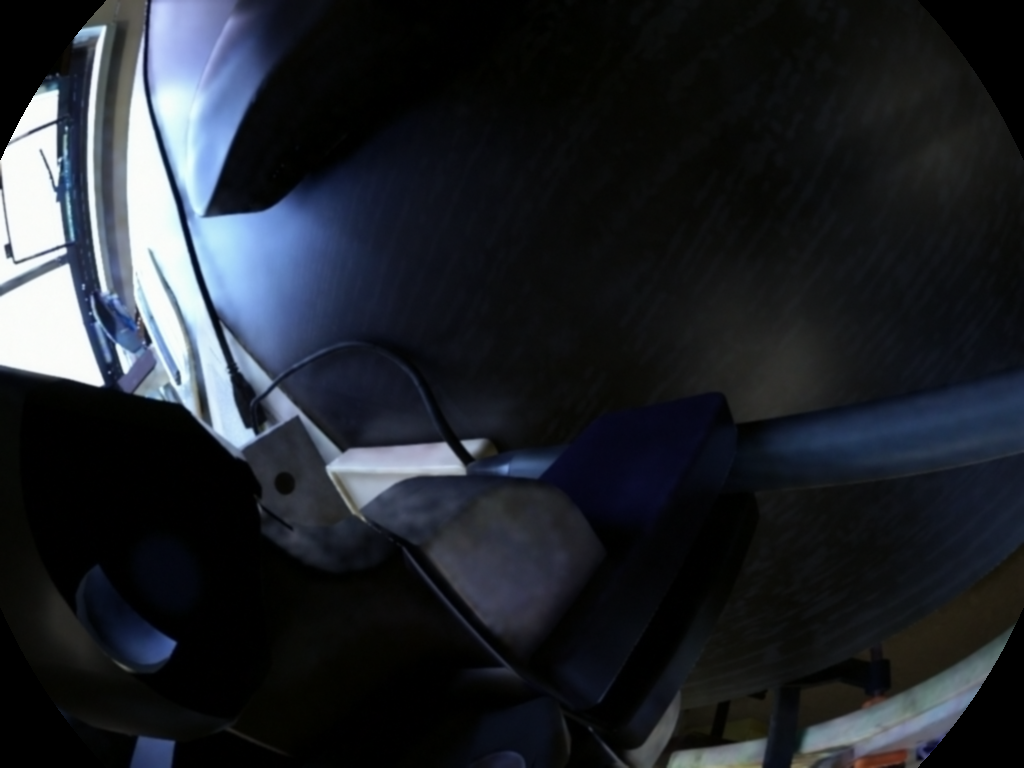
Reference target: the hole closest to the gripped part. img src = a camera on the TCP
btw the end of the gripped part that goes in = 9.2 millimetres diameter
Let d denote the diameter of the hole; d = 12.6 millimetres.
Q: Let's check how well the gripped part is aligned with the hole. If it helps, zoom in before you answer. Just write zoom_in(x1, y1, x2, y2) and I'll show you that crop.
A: zoom_in(260, 260, 670, 670)
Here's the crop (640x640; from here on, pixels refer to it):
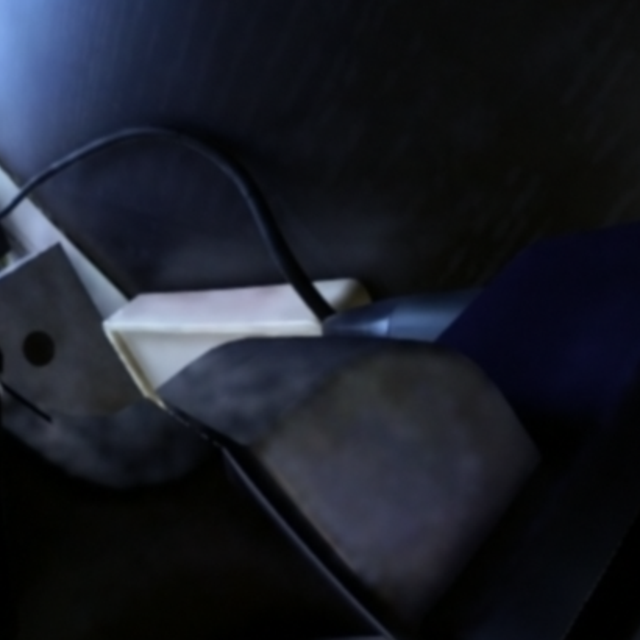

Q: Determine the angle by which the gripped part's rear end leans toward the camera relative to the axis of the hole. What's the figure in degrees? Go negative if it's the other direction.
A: 15

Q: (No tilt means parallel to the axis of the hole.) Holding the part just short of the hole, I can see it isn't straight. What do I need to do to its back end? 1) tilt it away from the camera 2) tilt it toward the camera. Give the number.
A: 1
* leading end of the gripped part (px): x=331, y=329
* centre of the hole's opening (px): x=38, y=348
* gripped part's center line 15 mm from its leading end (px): x=386, y=329
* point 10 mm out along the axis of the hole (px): x=48, y=348
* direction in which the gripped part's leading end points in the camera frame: [-0.60, 0.19, 0.78]
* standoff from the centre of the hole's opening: 143.5 mm
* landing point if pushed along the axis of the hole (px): x=38, y=347
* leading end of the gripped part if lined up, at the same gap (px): x=332, y=332
